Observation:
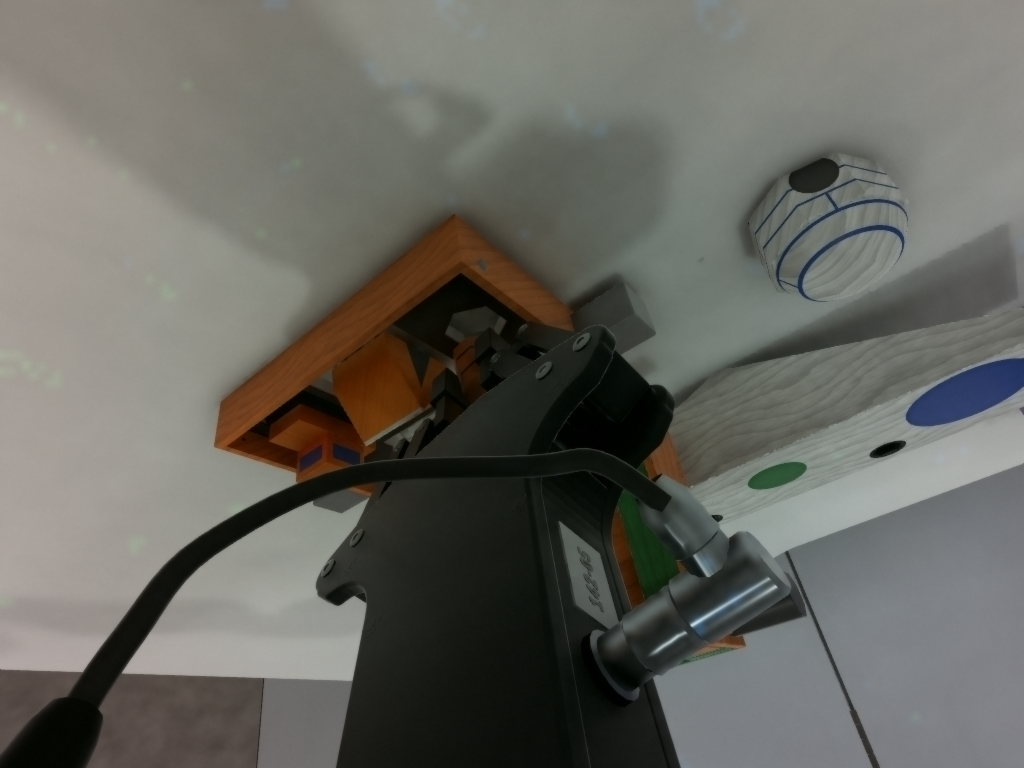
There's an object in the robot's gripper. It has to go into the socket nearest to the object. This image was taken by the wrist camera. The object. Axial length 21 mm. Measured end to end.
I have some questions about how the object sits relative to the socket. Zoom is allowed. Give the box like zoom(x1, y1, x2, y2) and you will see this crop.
zoom(370, 280, 520, 430)
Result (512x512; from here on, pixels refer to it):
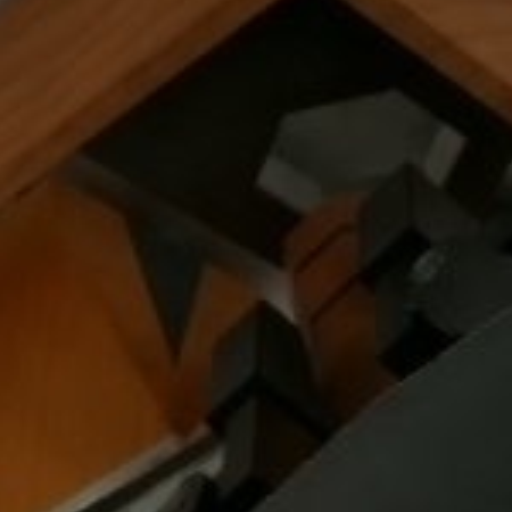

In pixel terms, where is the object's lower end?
(360, 253)

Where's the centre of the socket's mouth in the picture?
(360, 164)

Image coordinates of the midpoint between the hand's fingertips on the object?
(376, 298)

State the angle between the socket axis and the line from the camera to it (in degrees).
49

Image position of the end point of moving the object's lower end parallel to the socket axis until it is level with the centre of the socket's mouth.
(357, 233)

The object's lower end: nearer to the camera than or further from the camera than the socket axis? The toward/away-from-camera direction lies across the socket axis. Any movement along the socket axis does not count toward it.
Further

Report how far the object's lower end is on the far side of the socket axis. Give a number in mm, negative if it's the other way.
10.2

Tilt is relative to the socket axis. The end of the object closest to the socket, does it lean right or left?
It leans left.

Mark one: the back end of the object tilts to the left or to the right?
right

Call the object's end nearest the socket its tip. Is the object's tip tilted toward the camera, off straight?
No.
